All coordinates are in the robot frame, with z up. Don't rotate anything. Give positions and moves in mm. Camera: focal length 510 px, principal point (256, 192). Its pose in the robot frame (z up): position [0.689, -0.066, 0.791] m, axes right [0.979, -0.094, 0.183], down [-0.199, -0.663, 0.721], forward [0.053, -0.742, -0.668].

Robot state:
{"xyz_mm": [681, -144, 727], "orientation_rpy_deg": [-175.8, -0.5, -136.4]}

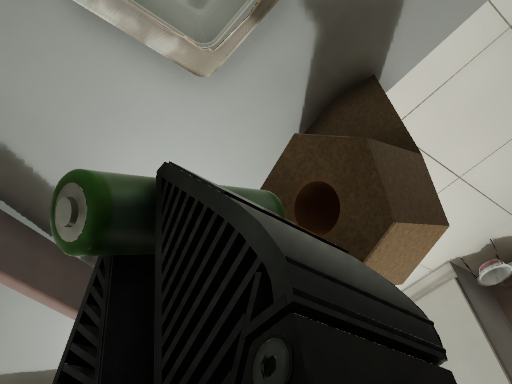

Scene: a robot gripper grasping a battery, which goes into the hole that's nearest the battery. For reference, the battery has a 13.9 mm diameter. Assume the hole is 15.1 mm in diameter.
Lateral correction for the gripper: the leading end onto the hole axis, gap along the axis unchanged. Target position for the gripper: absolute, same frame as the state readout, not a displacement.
[680, -143, 722]

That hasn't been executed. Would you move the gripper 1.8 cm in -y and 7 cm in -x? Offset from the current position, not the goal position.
[-70, -18, 0]

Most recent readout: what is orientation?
[-175.8, -0.5, -136.4]
